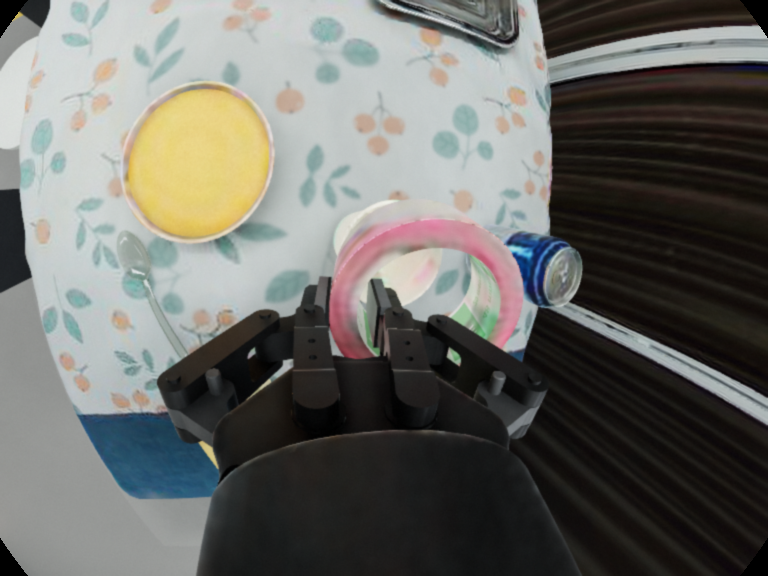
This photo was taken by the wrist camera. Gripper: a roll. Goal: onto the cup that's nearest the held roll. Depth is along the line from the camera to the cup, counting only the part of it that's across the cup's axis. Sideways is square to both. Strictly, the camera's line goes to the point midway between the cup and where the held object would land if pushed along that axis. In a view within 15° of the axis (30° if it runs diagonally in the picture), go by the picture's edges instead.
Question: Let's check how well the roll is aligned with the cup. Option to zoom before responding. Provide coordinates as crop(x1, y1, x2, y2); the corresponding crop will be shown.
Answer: crop(300, 170, 550, 420)
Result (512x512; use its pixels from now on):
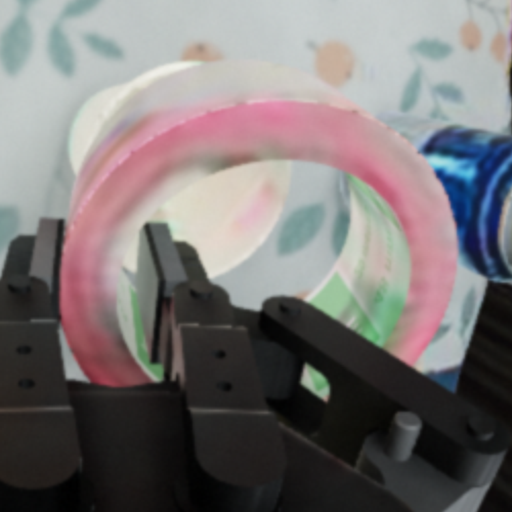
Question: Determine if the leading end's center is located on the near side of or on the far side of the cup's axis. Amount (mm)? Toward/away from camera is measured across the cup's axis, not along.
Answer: Far side, 11 mm
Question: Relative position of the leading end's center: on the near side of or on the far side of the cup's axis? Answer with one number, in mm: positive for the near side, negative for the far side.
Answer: -11
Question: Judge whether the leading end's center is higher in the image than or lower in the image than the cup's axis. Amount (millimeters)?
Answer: Lower, 8 mm
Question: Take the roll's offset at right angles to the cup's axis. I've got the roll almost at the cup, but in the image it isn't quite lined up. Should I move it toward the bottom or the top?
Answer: top
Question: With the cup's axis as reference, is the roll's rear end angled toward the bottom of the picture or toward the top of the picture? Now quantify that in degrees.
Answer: Down, 15 deg
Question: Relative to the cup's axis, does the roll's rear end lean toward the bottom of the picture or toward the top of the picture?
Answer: Down
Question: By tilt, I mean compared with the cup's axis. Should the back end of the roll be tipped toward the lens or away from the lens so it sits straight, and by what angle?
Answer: Away from the lens, 7°
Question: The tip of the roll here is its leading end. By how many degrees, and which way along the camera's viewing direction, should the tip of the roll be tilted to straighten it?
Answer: 7° toward the camera
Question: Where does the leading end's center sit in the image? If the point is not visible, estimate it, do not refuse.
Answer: (235, 226)
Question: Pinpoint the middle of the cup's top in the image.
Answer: (193, 175)
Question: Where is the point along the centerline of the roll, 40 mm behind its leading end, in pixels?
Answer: (266, 292)
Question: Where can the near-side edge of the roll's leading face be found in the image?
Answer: (89, 142)
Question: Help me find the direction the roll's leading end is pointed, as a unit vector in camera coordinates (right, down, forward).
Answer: [-0.11, -0.45, 0.89]
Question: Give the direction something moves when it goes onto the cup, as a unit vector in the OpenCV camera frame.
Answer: [-0.35, -0.28, 0.89]
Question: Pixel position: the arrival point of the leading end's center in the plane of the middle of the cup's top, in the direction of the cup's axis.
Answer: (207, 209)
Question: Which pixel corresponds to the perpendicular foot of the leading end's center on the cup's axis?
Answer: (222, 189)
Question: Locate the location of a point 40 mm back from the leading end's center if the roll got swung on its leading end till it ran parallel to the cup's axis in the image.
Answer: (302, 265)
